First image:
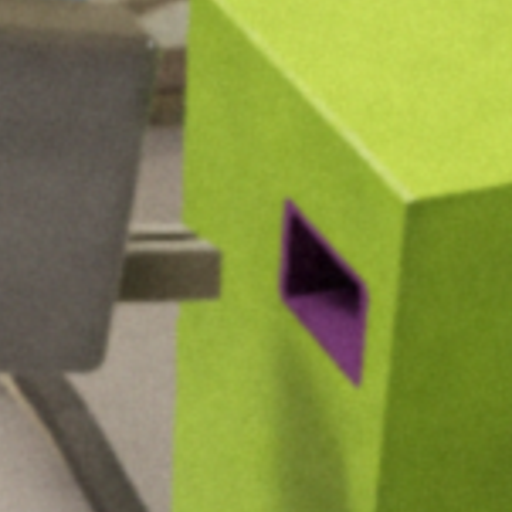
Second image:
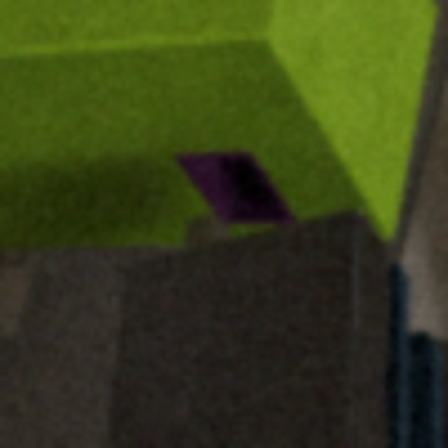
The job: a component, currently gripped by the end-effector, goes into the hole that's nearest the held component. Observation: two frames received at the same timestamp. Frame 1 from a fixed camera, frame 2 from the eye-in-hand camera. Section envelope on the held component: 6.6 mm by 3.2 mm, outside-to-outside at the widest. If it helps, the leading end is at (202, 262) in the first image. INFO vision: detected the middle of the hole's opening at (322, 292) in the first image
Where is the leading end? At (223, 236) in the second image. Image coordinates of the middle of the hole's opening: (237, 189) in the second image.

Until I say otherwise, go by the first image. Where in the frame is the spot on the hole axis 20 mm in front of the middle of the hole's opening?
(11, 351)

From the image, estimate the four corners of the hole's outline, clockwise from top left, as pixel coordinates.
(290, 209), (361, 288), (353, 375), (285, 295)

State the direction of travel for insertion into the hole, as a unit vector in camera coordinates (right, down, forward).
[0.85, -0.26, 0.45]

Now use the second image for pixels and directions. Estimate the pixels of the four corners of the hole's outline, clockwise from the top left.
(182, 160), (248, 157), (289, 217), (226, 219)

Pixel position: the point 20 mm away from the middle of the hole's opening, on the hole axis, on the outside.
(187, 397)

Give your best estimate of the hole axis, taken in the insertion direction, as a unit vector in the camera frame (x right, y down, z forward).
[0.16, -0.89, 0.43]

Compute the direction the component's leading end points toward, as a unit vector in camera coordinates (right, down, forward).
[0.08, -0.84, 0.54]

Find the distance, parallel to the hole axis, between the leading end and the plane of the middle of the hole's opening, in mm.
6.6 mm

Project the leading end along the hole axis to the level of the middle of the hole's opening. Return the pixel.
(239, 169)

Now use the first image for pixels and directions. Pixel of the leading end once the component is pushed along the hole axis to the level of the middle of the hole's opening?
(301, 244)

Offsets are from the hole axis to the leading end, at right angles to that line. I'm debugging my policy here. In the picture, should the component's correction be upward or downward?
Downward

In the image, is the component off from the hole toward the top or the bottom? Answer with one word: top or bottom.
top

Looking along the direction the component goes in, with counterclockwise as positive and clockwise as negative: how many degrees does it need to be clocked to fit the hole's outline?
-16°

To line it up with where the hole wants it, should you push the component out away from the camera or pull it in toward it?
Pull in

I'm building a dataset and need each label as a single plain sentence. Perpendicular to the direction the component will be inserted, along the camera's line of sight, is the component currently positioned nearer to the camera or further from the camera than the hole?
It is positioned further from the camera.

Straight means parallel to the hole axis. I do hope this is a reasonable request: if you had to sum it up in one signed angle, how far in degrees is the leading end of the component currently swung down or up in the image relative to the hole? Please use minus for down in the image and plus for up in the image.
-8°

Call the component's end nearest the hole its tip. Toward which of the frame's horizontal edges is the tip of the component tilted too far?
Toward the bottom edge

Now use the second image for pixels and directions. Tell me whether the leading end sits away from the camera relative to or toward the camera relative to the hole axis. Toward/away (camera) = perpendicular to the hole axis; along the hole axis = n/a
Toward

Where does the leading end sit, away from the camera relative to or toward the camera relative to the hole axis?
Toward
